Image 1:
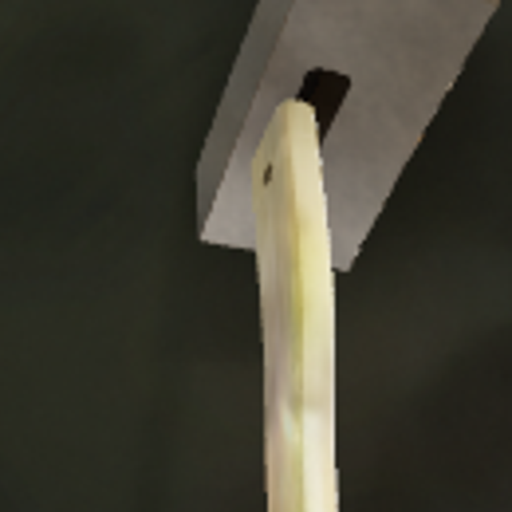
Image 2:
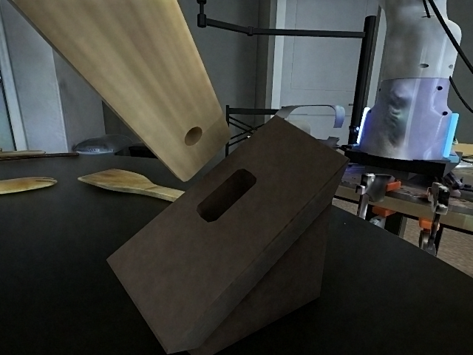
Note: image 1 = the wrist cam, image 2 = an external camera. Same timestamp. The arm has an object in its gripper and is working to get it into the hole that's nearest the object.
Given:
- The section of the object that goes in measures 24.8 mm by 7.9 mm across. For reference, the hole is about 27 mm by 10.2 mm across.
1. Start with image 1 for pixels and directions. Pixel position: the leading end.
[281, 131]
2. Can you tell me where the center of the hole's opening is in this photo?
[313, 112]
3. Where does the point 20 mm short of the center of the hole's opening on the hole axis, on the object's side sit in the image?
[320, 152]
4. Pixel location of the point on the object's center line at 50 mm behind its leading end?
[289, 279]
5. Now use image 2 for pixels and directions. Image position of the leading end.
[205, 156]
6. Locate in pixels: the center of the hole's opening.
[226, 194]
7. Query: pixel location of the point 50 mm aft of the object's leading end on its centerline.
[114, 28]
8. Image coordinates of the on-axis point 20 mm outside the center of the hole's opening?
[217, 166]
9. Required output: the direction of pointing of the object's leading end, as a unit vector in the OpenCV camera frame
[0.22, 0.39, 0.89]
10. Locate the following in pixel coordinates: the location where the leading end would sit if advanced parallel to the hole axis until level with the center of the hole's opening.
[214, 179]
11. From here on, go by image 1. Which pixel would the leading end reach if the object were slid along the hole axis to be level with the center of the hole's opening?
[277, 100]
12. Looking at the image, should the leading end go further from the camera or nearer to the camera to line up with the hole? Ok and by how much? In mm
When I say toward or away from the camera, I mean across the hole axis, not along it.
Further, 4.6 mm
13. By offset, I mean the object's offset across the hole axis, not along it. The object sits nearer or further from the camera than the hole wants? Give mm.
Nearer, 4.6 mm.
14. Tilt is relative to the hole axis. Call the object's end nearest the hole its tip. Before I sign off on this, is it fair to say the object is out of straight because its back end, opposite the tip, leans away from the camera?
Yes
